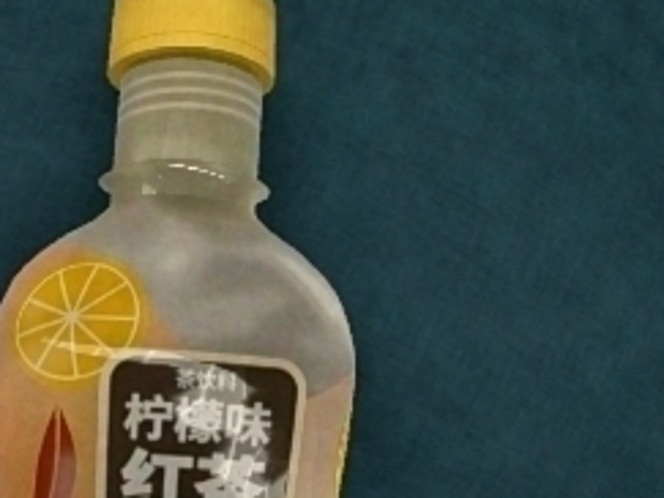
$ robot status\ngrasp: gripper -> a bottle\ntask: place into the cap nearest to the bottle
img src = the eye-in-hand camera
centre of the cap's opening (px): [190, 80]
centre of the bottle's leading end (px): [191, 87]
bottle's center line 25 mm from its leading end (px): [182, 209]
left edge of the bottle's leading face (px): [121, 84]
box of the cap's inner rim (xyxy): [120, 51, 262, 104]
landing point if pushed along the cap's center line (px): [192, 76]
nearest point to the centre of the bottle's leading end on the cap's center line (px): [190, 90]
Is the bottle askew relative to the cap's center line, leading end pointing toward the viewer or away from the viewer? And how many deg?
away, 1.2 degrees
